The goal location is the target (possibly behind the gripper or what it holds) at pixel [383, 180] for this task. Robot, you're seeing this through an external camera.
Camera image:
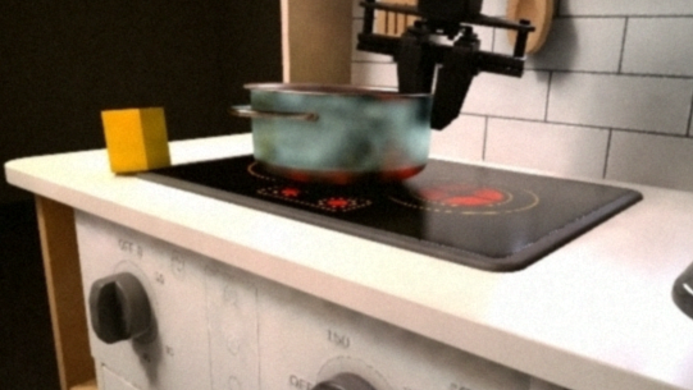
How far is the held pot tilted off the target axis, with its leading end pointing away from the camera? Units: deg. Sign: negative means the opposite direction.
-0.8
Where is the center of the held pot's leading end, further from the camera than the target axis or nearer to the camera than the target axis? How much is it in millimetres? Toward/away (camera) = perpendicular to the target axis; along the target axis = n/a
Hard to tell from this view: probably between 12.0 mm nearer and 5.0 mm further. I'd look again from closer, or from another side.
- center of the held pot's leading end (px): [341, 171]
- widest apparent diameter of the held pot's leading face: 147 px
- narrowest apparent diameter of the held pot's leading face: 27 px
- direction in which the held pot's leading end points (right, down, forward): [-0.04, 0.96, 0.27]
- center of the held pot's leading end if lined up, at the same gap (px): [383, 172]
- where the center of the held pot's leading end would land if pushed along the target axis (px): [341, 179]
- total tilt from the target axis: 1.0°
